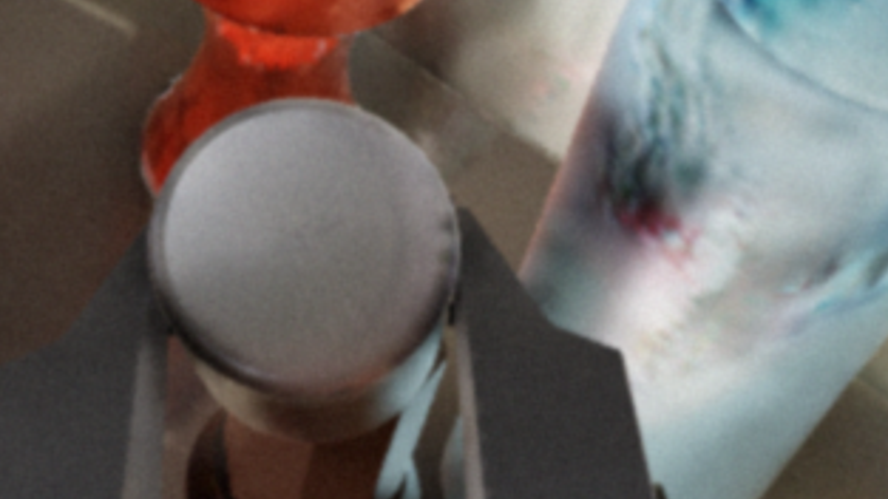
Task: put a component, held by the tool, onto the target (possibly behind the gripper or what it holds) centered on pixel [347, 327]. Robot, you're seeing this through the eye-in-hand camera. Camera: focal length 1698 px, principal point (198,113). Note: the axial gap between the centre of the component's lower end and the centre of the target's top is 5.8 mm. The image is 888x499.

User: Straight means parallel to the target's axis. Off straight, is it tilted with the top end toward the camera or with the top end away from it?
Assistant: Top toward

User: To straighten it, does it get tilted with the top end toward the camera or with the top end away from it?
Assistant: Top away

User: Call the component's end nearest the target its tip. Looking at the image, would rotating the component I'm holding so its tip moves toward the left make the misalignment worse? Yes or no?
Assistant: No

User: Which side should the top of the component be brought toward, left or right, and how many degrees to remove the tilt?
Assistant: Right, 4°

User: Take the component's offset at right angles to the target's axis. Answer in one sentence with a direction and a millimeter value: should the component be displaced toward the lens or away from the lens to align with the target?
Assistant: It should be displaced 3 mm away from the lens.

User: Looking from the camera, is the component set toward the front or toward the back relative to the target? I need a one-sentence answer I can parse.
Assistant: It is set toward the front.

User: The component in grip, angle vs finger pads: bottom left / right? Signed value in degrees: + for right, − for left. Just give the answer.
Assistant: 1

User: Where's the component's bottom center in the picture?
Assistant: (312,315)

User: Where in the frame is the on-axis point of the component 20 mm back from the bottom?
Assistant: (304,277)

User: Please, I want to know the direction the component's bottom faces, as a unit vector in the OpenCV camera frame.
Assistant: [0.10, 0.31, 0.95]

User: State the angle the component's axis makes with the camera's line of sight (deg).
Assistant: 12

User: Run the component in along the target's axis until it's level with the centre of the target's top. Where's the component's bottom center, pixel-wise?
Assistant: (306,341)
